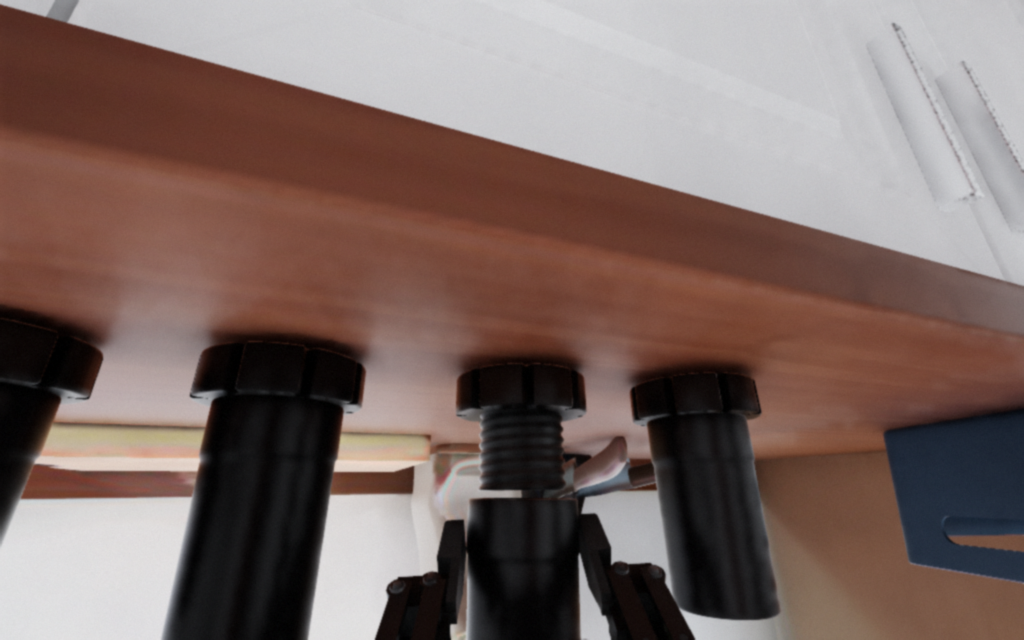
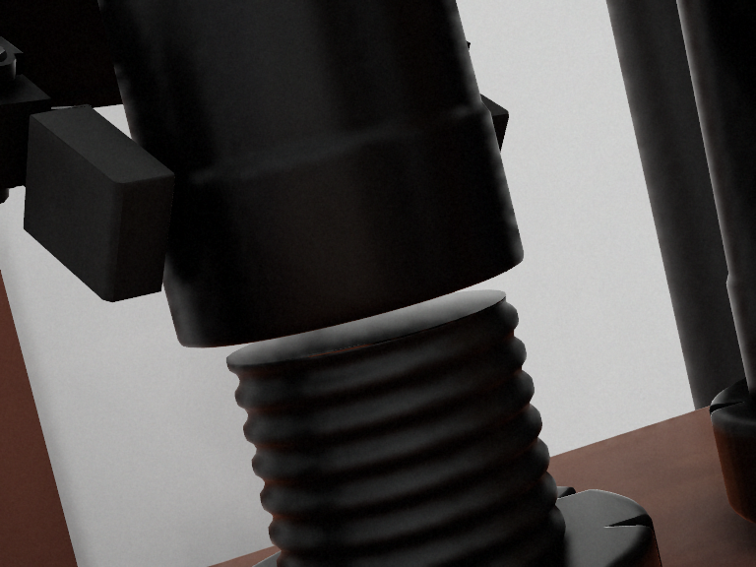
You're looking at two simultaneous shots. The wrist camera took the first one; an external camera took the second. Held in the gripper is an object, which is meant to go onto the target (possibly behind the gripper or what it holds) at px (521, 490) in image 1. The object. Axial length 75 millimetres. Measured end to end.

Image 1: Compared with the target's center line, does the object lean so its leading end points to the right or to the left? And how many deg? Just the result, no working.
0.9 degrees right

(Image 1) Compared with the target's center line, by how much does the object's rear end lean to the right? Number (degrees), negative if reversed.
-0.9

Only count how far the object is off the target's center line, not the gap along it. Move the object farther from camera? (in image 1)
Yes

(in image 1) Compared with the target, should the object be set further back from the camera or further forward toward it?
Further back

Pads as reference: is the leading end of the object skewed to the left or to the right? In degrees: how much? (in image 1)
1.7 degrees right

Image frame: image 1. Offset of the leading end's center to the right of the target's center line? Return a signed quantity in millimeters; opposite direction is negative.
1
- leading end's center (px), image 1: (522,498)
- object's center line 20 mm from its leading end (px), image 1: (523,555)
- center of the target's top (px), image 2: (366,324)
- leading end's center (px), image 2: (352,300)
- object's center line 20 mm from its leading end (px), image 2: (312,140)
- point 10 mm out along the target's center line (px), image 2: (347,244)
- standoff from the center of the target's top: 3 mm
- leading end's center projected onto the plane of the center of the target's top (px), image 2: (358,324)
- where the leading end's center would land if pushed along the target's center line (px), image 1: (522,490)
